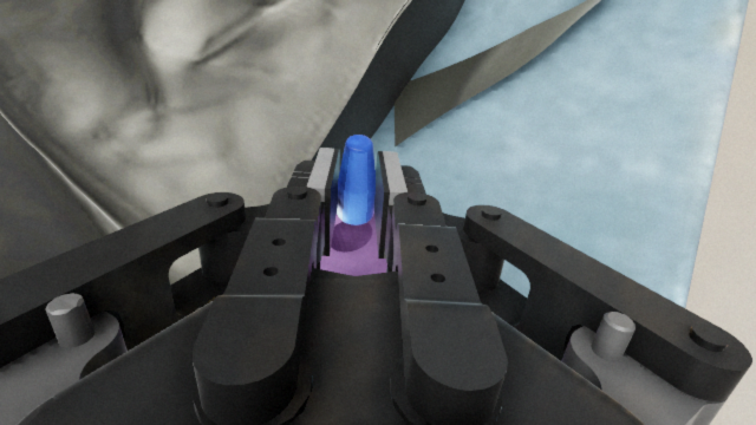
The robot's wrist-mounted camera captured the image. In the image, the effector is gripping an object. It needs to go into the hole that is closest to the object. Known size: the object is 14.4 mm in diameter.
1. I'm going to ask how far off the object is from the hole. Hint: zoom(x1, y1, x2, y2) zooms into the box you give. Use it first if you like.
zoom(260, 150, 440, 330)
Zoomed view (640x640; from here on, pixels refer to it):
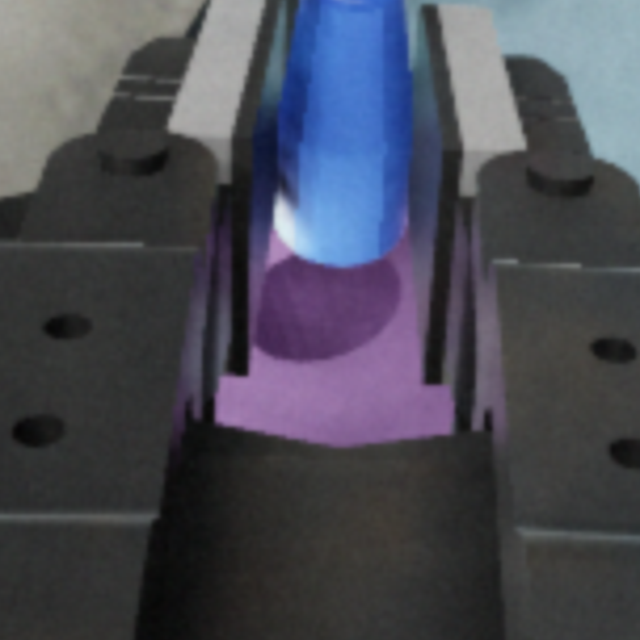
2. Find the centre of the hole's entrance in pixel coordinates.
(321, 300)
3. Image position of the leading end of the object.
(340, 217)
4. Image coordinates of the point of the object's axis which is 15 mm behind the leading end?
(346, 117)
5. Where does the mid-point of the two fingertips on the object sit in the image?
(346, 117)
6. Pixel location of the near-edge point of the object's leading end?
(353, 268)
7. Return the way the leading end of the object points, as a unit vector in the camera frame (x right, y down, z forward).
[-0.08, 0.67, 0.74]
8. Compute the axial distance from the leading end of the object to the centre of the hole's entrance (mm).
12.7
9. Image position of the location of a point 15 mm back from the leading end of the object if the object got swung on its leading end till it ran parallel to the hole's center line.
(307, 109)
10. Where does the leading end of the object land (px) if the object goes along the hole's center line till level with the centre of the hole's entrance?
(364, 299)
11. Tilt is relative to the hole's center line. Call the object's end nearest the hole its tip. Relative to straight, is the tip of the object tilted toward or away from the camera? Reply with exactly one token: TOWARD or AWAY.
AWAY
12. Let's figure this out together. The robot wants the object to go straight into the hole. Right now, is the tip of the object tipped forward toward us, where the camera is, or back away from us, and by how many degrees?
Back away from us, 10 degrees.
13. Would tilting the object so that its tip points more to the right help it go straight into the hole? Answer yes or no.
yes
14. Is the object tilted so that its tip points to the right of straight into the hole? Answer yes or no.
no
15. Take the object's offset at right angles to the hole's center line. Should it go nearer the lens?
No
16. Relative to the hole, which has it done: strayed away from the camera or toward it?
toward
